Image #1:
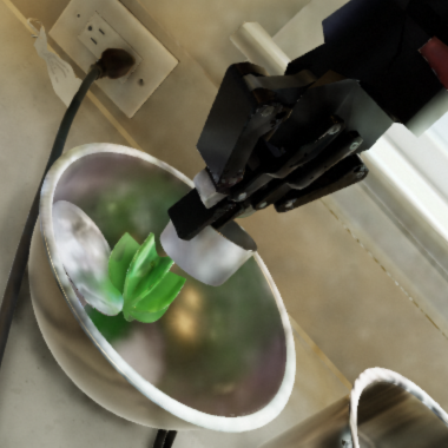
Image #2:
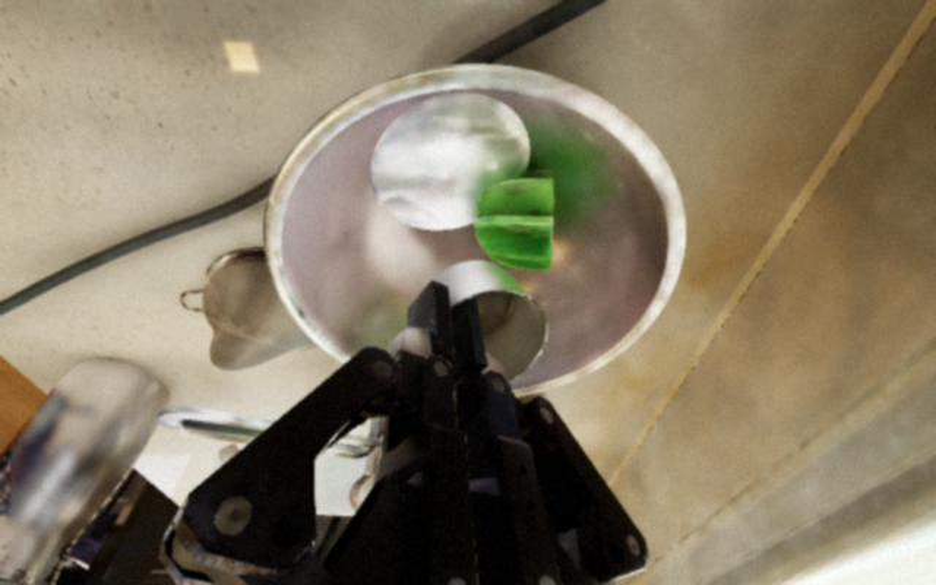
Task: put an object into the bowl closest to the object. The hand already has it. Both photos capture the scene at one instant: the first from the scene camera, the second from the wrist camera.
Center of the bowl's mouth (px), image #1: (181, 265)
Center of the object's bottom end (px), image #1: (190, 260)
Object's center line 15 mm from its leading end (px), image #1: (205, 241)
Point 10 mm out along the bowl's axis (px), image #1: (192, 256)
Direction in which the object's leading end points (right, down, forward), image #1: [-0.59, 0.79, 0.20]
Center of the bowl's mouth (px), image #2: (474, 290)
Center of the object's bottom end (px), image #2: (469, 302)
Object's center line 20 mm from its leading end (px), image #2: (481, 326)
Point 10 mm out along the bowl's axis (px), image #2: (474, 304)
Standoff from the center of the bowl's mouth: 8.3 mm
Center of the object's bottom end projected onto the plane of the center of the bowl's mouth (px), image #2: (469, 290)
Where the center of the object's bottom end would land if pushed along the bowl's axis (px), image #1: (181, 268)
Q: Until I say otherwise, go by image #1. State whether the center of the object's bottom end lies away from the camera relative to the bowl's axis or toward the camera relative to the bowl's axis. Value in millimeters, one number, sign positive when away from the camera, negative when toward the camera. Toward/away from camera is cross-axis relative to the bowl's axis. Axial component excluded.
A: -2.1
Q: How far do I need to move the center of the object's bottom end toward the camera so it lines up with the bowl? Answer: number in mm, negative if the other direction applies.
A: -2.1
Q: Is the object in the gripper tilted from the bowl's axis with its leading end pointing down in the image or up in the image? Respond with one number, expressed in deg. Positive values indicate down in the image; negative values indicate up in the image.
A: 11
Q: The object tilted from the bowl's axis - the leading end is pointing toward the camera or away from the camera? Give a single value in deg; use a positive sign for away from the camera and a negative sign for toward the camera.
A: -13
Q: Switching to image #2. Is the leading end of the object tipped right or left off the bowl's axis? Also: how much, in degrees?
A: 14° left
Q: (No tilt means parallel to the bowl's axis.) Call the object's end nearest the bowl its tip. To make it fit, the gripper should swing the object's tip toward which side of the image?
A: Right
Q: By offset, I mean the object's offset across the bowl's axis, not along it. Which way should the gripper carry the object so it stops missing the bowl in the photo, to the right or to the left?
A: It should carry it to the right.
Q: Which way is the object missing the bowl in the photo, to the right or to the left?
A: It's missing it to the left.
